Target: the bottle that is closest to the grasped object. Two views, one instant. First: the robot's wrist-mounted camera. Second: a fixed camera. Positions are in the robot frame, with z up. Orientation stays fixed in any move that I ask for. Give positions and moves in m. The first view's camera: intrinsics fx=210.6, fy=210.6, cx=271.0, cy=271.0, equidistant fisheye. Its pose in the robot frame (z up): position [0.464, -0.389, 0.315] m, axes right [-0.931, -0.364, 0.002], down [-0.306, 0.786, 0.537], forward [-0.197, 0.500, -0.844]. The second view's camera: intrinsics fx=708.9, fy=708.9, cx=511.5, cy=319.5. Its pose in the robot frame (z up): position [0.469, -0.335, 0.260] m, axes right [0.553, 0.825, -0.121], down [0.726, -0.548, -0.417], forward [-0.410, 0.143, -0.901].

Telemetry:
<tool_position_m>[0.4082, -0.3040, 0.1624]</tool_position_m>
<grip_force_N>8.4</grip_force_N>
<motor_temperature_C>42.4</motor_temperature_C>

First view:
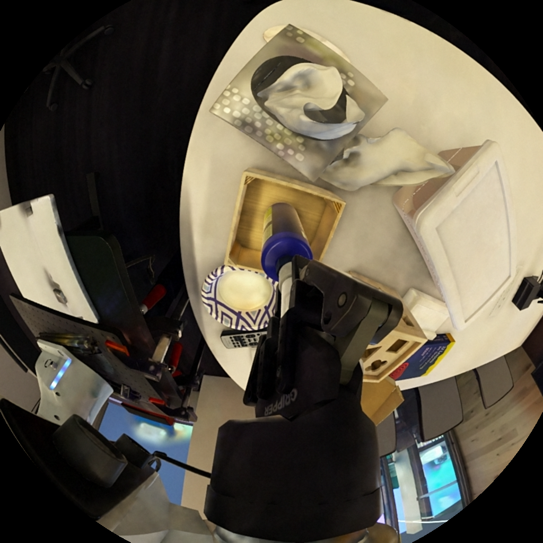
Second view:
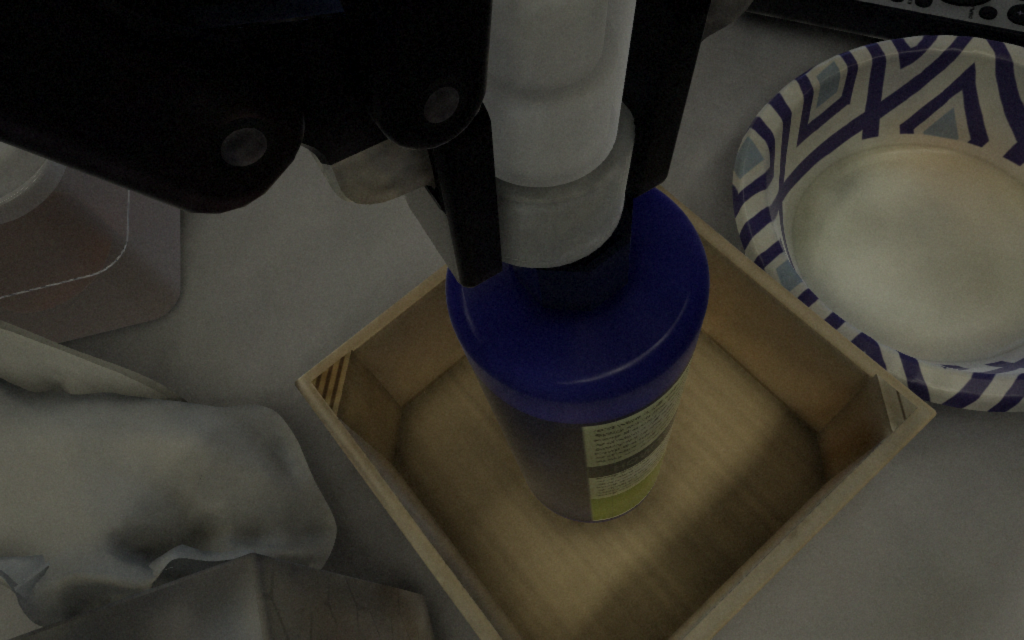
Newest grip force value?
8.4 N
